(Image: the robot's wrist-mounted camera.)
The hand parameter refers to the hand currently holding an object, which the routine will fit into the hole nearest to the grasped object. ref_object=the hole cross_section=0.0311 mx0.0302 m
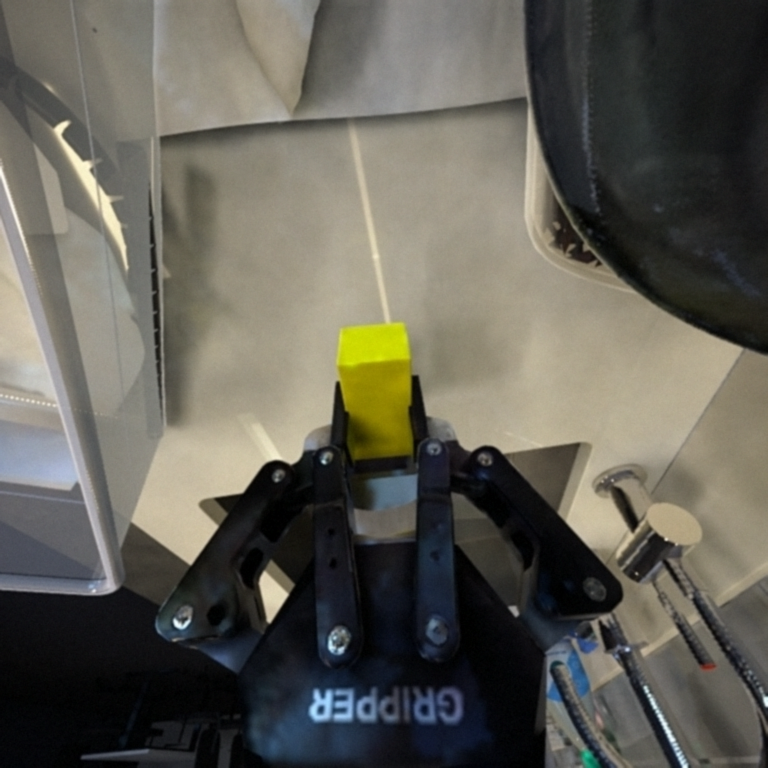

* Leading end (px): (382, 436)
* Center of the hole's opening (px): (377, 447)
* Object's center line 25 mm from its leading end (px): (378, 402)
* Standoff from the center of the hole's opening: 0.0 mm
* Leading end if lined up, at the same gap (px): (377, 447)
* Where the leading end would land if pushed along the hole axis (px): (382, 436)
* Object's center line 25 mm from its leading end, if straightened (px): (378, 402)
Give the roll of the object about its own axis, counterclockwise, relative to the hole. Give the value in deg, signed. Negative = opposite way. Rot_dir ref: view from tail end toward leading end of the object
-1
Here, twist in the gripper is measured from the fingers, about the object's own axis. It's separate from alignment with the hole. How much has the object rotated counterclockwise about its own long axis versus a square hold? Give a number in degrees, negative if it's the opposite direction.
1
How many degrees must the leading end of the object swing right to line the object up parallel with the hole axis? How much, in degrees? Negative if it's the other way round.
0
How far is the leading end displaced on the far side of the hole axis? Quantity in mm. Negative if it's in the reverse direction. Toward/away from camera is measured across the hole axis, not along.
7.3
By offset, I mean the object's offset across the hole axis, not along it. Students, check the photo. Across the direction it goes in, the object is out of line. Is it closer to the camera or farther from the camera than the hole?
Farther
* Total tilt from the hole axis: 0 degrees
